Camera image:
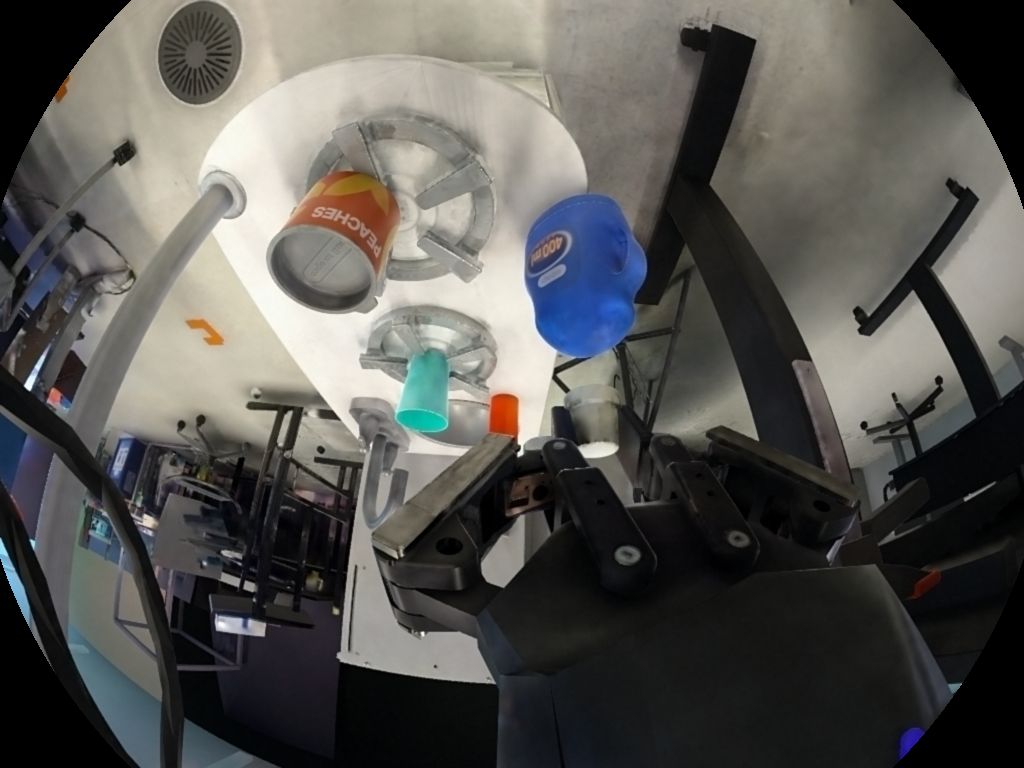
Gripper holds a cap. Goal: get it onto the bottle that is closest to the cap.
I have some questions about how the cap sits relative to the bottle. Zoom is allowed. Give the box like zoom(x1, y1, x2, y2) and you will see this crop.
zoom(510, 260, 710, 460)
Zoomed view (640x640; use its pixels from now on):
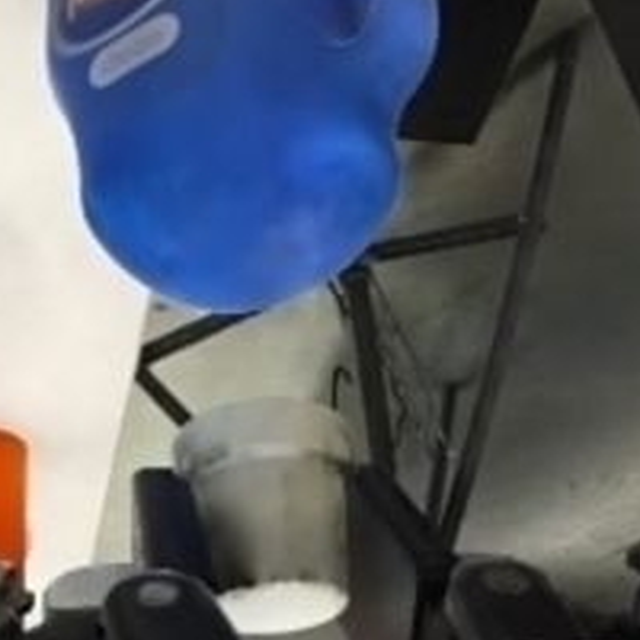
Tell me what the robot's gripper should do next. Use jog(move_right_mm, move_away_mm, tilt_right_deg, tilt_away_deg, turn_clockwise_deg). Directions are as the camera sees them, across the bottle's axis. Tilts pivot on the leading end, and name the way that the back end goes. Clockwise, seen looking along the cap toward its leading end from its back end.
jog(2.9, 5.3, -1, -1, 0)
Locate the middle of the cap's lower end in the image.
(260, 442)
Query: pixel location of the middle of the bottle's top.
(264, 282)
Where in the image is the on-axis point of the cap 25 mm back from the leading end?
(276, 611)
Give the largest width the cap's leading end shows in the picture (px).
181 px
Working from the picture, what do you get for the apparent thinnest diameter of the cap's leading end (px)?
85 px
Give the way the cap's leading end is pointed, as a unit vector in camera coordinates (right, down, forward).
[0.01, -0.86, 0.51]
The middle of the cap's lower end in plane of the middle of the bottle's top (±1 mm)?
No
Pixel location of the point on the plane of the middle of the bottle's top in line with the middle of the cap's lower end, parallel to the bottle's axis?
(243, 264)
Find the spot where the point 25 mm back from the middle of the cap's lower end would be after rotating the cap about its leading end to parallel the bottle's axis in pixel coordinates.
(273, 610)
